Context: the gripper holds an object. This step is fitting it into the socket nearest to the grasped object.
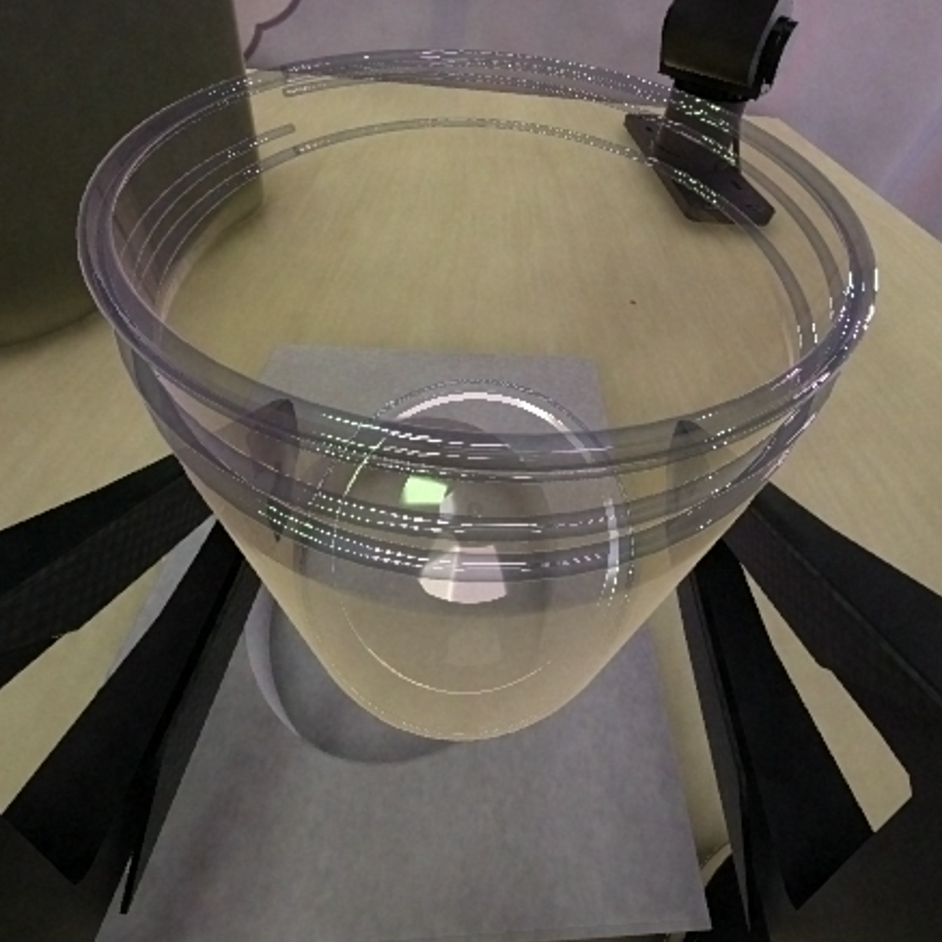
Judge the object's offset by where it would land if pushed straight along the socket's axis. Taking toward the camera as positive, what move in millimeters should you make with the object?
-2.3 mm
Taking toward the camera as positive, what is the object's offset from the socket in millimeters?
2.3 mm
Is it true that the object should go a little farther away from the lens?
Yes
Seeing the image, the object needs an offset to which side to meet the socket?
The left
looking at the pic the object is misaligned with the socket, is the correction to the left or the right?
to the left
